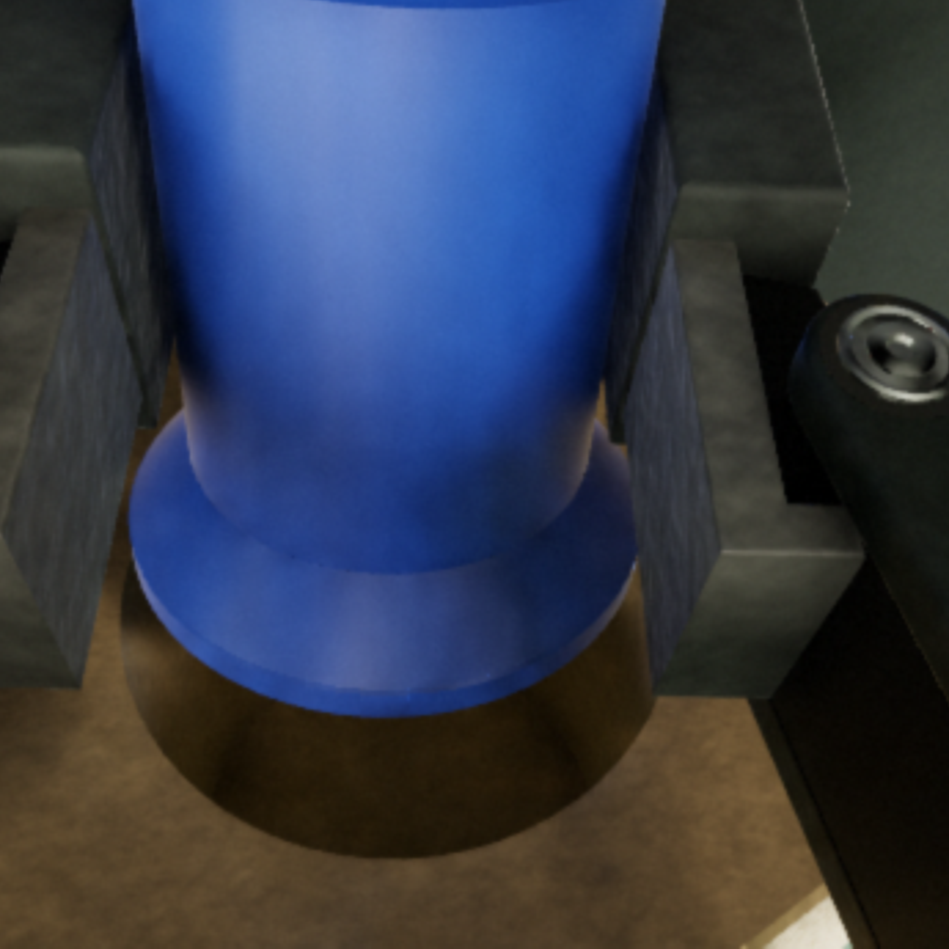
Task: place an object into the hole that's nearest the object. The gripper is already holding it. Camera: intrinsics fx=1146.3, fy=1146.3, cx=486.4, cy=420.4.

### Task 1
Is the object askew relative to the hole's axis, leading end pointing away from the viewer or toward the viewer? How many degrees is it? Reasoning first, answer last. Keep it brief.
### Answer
Leading end at (390, 513)
30 mm back along its center line: (400, 64)
If it were straight, that would be at (385, 113)
The difference has a component of 57.1 px away from the viewer
At about 12.01 px/mm, that's 57.1 / 12.01 = 4.8 mm
Its rear end leans asin(4.8 / 30) = 9° that way, so its leading end points toward the viewer
Answer: 9° toward
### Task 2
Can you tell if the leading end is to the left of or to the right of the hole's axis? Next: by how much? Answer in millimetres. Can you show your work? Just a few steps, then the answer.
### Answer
Leading end at (390, 513), hole at (401, 585)
Gap along the axis ≈ 3.2 mm
Pushed straight in, it lands at (390, 542)
Its miss has a component of 10.7 px to the left
Scale that way ≈ 15.25 px/mm
Offset = 10.7 / 15.25 = 0.7 mm
Answer: 0.7 mm left
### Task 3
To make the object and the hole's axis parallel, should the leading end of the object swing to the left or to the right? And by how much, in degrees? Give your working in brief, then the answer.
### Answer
Leading end at (390, 513)
30 mm back along its center line: (400, 64)
If it were straight, that would be at (385, 113)
The difference has a component of 15.7 px to the right
At about 21.55 px/mm, that's 15.7 / 21.55 = 0.7 mm
Its rear end leans asin(0.7 / 30) = 1° that way, so its leading end points to the left
Answer: 1° right
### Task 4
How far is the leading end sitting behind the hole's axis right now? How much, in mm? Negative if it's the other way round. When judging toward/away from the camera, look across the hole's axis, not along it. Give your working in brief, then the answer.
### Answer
Leading end at (390, 513), hole at (401, 585)
Gap along the axis ≈ 3.2 mm
Pushed straight in, it lands at (390, 542)
Its miss has a component of 43.1 px away from the viewer
Scale that way ≈ 12.66 px/mm
Offset = 43.1 / 12.66 = 3.4 mm
Answer: +3.4
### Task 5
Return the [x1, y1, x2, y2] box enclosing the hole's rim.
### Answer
[120, 386, 673, 857]
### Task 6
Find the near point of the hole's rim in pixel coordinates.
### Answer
(404, 859)
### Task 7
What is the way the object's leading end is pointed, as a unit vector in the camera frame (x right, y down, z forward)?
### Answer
[-0.07, 0.77, 0.63]
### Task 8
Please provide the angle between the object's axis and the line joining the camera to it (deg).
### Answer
46
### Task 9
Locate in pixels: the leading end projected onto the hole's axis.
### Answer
(401, 557)
